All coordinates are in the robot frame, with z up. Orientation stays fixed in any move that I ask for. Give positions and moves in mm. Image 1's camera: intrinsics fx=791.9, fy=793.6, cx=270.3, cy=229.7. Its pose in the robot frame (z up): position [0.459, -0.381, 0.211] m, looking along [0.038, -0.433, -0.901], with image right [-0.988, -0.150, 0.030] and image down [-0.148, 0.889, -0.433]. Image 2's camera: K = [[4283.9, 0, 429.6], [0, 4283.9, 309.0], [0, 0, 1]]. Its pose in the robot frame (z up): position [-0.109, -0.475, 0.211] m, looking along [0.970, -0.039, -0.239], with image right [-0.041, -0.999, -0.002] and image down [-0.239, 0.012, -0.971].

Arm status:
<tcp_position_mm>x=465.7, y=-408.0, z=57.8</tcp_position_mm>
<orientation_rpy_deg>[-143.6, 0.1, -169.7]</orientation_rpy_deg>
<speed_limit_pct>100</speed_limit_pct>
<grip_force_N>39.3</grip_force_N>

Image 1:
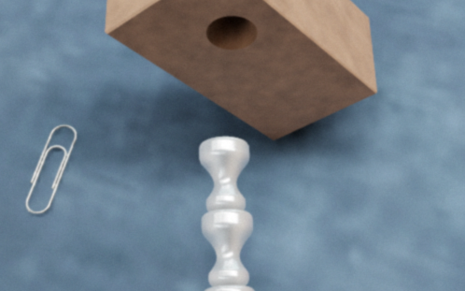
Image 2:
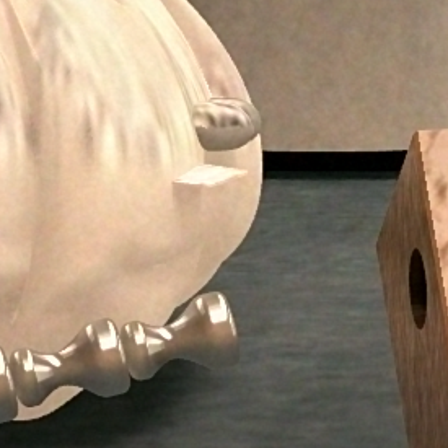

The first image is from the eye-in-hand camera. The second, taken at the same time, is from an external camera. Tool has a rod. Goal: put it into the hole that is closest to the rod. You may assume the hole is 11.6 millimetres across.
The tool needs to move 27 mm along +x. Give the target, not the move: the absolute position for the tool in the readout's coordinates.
x=492.7, y=-408.0, z=57.8
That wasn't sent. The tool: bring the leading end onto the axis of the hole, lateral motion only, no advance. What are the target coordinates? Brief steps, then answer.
Now at x=465.7, y=-408.0, z=57.8
Move by x=-2.1, y=-0.4, z=4.5
x: 465.7 - 2.1 = 463.6
y: -408.0 - 0.4 = -408.4
z: 57.8 + 4.5 = 62.3
Final answer: x=463.6, y=-408.4, z=62.3
